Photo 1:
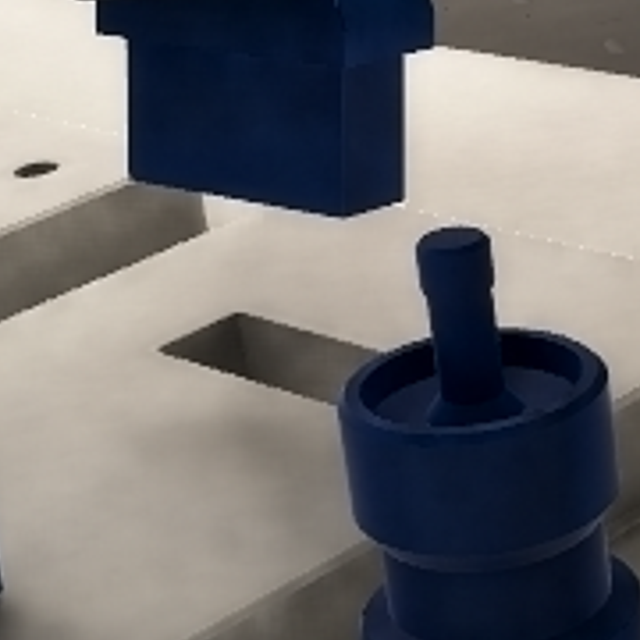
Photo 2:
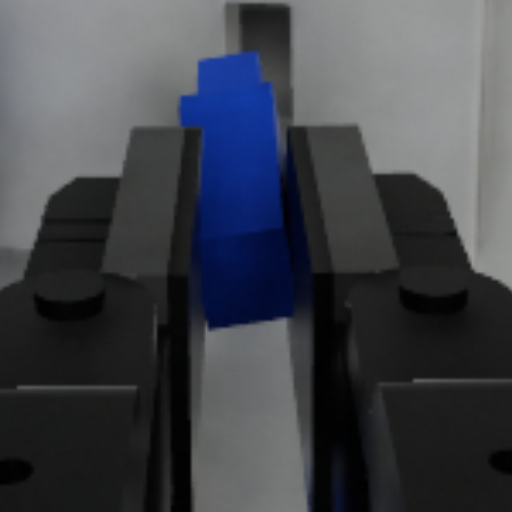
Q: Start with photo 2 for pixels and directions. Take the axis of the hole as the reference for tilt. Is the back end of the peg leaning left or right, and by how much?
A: Right, 9°
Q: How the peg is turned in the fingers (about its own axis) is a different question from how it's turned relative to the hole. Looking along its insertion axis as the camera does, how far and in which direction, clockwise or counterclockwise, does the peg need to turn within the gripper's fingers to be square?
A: It needs to turn 10° clockwise in the fingers.
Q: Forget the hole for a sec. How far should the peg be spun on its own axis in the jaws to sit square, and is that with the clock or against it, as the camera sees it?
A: 10 degrees with the clock
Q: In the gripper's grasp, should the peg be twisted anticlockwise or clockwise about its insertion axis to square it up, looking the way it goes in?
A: Clockwise
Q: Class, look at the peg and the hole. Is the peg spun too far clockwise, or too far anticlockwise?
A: anticlockwise
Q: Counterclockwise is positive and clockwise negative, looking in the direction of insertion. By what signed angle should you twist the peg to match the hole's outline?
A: -9°
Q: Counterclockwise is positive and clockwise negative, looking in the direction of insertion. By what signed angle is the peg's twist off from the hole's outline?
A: +9°
